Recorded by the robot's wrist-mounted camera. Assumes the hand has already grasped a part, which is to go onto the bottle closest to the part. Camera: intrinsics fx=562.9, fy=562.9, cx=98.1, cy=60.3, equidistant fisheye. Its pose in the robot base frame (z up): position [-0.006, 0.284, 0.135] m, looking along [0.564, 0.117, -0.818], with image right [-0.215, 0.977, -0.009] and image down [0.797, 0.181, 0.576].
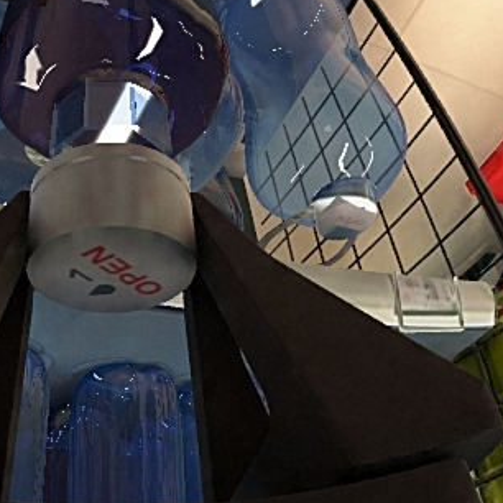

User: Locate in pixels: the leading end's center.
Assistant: x=110, y=195
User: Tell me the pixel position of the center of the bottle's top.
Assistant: x=110, y=169
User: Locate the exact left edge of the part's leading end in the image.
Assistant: x=31, y=196
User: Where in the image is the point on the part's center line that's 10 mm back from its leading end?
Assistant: x=110, y=235
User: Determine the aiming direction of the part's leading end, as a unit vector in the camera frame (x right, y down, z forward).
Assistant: [0.00, -0.60, 0.80]
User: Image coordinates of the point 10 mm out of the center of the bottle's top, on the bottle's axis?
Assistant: x=111, y=206
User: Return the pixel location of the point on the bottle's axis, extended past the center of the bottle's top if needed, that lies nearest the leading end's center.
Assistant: x=111, y=189
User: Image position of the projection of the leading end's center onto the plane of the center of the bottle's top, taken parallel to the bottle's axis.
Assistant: x=110, y=176
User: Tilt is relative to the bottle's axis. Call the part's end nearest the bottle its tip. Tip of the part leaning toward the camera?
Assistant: Yes
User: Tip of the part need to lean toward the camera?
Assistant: No
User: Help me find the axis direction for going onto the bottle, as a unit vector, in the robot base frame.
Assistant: [0.00, 0.00, -1.00]
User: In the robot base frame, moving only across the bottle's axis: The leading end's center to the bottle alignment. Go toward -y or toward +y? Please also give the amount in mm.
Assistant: 0.3 mm -y
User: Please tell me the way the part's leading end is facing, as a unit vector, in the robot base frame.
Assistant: [-0.03, -0.01, -1.00]
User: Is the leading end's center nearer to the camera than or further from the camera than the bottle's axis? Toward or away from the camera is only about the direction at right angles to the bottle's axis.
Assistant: Further
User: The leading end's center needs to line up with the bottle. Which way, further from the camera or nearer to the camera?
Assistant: Nearer
